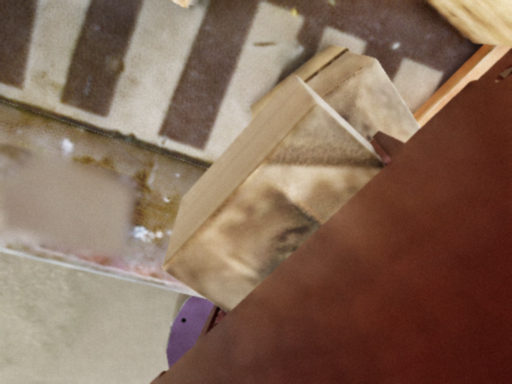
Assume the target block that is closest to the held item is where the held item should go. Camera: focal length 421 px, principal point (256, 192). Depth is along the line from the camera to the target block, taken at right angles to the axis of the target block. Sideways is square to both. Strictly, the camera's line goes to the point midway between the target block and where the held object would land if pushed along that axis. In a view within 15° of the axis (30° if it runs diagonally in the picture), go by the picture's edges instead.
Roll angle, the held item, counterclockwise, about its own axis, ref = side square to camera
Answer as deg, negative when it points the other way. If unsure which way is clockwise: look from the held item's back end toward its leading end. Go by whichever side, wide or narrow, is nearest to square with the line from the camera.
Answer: 30
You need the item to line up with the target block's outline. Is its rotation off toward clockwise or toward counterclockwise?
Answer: It's off toward counterclockwise.
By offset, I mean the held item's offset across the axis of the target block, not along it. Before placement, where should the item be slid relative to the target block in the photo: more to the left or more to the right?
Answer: It should be slid more to the right.
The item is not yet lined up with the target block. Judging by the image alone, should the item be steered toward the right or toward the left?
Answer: Toward the right
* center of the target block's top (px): (356, 159)
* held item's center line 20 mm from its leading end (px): (305, 212)
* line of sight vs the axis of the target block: 23°
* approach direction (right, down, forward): [-0.04, -0.37, 0.93]
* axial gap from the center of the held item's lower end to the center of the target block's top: 40.2 mm
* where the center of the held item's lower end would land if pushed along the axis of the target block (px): (291, 169)
